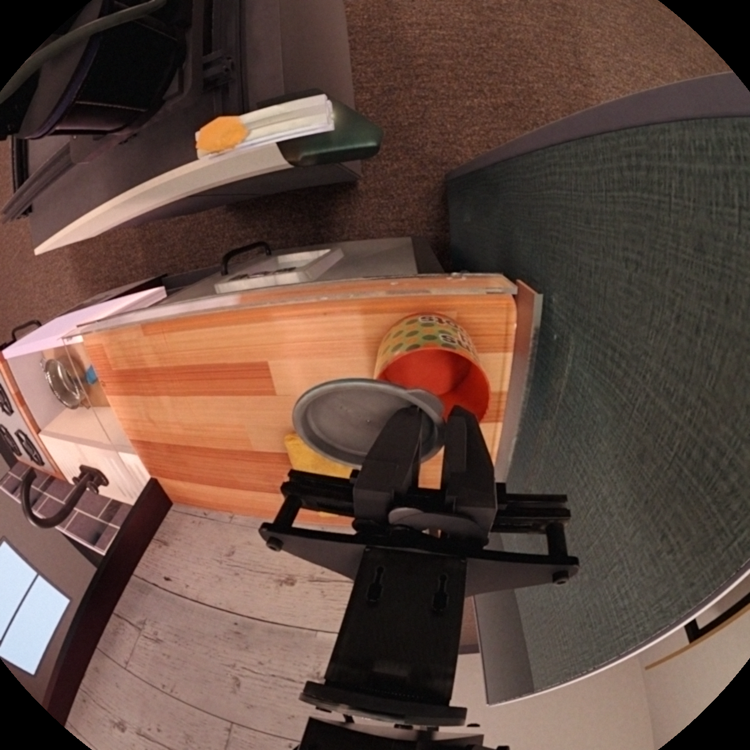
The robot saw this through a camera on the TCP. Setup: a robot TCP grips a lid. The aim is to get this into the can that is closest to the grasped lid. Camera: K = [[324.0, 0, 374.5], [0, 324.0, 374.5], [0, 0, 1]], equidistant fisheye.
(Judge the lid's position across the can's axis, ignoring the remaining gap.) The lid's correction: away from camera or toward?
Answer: Away from the camera.

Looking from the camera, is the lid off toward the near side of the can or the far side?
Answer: Near side

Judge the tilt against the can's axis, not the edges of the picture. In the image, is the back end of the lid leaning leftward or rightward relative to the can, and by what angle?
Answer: Leftward, 2°

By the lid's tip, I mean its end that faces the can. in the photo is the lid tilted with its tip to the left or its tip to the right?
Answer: right

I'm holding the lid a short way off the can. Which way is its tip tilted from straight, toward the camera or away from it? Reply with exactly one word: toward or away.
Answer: toward

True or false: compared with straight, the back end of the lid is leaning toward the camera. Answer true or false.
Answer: false
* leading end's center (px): (369, 422)
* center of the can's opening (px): (431, 402)
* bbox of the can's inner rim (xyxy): [372, 348, 489, 446]
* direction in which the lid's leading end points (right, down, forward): [0.11, -0.71, 0.69]
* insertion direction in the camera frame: [0.09, -0.49, 0.87]
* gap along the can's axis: 29.0 mm
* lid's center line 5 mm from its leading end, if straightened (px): (368, 429)
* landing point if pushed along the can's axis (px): (375, 387)
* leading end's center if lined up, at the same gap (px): (434, 439)
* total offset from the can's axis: 30.1 mm
